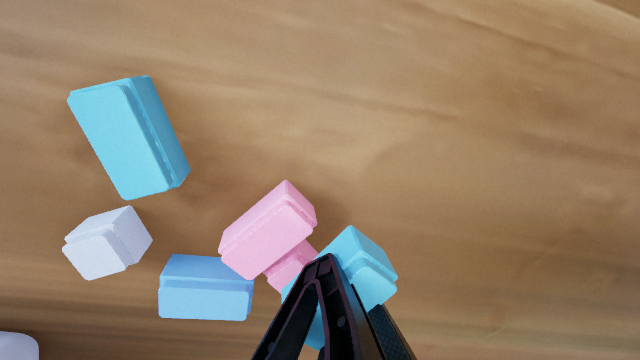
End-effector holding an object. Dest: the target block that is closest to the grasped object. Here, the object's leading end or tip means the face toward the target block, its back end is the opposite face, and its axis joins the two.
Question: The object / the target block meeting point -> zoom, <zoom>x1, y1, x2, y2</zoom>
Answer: <zoom>120, 30, 450, 360</zoom>
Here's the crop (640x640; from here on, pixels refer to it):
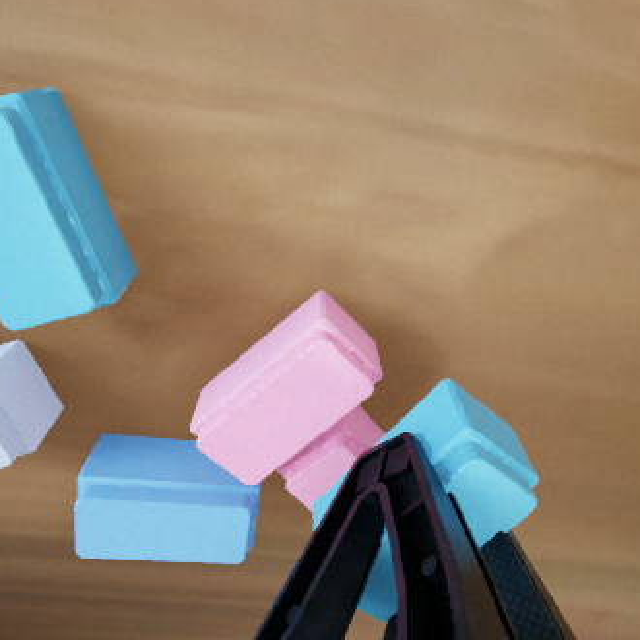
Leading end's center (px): (411, 466)
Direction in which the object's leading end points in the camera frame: [-0.14, -0.41, 0.90]
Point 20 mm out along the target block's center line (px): (280, 484)
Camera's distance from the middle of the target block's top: 12.4 cm
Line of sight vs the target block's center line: 36°
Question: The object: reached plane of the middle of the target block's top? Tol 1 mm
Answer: No
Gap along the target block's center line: 10 mm
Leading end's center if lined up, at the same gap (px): (283, 446)
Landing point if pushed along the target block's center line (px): (404, 437)
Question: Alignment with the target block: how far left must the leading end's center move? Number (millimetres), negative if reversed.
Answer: 25
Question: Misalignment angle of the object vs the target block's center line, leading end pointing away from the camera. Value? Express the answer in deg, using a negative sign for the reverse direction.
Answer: -1
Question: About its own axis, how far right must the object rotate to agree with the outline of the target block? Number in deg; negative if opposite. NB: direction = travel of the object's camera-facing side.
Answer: 7
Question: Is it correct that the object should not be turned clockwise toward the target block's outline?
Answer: No
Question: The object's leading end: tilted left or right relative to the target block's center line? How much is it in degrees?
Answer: Left, 1°
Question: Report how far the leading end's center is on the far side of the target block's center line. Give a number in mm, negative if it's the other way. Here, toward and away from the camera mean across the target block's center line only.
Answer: 9
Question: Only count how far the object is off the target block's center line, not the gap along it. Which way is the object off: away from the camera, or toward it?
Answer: away
